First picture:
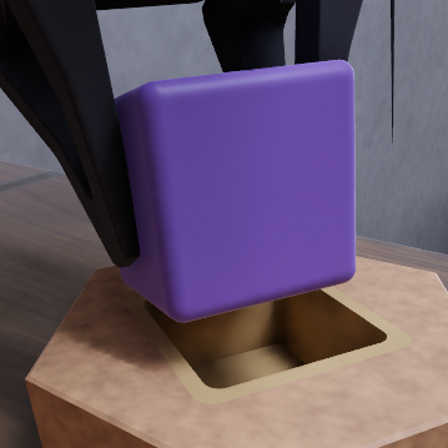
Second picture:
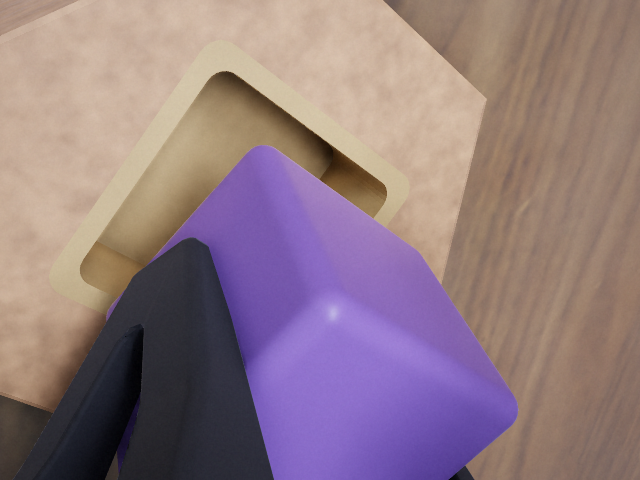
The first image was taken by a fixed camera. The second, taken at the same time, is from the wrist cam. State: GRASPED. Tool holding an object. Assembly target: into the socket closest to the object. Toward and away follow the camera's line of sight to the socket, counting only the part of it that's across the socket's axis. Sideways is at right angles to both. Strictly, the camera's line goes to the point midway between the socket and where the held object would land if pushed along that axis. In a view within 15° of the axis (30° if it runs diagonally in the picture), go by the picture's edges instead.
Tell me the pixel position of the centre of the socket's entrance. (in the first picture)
[255, 317]
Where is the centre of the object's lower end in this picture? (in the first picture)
[228, 284]
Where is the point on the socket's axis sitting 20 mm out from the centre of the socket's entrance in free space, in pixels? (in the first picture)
[258, 236]
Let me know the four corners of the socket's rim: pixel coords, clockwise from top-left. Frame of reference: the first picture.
[138, 300], [286, 266], [394, 338], [210, 392]
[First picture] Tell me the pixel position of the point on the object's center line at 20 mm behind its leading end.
[219, 195]
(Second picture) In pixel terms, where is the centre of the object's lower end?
[267, 278]
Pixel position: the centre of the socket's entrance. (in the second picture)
[244, 230]
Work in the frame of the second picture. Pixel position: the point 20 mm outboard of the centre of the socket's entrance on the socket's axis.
[284, 279]
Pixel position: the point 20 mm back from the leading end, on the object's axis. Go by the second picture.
[296, 356]
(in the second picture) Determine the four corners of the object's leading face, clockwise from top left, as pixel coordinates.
[257, 133], [419, 250], [275, 391], [101, 310]
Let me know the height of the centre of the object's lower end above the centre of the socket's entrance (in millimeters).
8.1
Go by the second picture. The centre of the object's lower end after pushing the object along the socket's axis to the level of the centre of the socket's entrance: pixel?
[252, 259]
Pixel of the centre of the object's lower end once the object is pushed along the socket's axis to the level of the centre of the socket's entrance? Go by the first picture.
[228, 315]
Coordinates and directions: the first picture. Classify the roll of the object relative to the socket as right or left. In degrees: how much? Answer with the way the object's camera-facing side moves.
1° left
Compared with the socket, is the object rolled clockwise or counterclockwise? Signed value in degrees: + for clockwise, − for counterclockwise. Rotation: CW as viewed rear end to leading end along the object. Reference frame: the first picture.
+1
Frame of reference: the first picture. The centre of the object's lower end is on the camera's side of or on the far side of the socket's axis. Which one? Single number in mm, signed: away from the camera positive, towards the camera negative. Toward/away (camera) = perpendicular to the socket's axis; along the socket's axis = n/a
+1.0
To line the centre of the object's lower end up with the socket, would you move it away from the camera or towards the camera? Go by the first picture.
towards
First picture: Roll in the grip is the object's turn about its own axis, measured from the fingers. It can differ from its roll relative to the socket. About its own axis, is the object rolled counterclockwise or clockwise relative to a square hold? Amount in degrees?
1° counterclockwise
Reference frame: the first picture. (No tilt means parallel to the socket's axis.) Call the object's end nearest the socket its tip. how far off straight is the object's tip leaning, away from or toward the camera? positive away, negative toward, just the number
-10°
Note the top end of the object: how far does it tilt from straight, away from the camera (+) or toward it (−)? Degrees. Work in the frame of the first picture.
10°
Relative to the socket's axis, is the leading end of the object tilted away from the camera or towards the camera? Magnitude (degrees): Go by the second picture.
4° towards
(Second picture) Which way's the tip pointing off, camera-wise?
Toward the camera.
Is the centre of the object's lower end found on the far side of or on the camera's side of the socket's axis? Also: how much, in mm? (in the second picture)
6.0 mm to the far side
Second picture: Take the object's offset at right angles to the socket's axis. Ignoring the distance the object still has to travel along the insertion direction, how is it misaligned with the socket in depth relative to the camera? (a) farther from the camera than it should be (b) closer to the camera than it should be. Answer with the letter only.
a
